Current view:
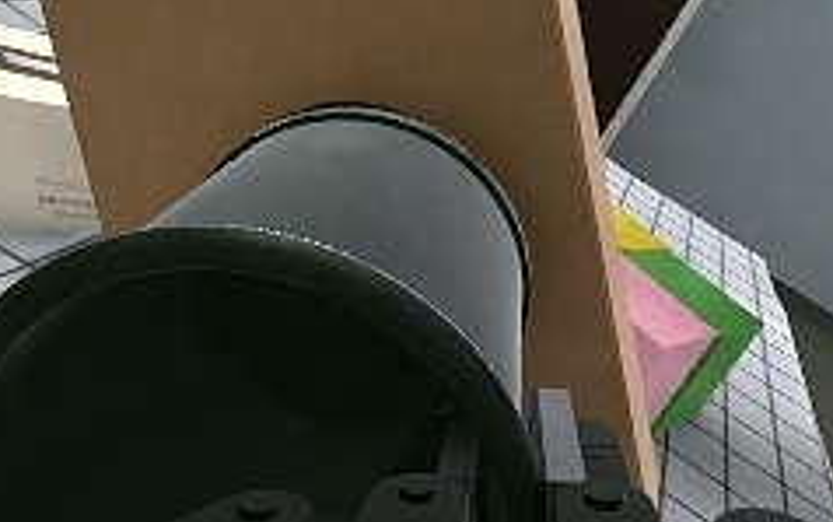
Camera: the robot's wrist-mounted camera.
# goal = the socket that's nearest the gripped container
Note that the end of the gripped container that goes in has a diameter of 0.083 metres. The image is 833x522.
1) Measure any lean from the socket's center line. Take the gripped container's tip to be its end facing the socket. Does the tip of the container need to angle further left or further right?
Further right
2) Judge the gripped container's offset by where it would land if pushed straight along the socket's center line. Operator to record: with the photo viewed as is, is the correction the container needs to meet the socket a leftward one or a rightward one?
Leftward
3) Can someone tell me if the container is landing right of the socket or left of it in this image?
It's landing right of it.
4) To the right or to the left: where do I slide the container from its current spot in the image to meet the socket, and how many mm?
To the left, 5.3 mm
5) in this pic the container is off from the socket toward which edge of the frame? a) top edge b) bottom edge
a
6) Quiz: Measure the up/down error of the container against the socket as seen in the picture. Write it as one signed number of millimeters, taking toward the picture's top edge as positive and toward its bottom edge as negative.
+2.2 mm
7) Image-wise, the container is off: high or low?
High
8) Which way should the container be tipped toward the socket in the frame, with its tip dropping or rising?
dropping
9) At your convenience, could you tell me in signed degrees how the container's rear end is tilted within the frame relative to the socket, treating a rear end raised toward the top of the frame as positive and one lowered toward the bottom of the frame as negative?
-4°
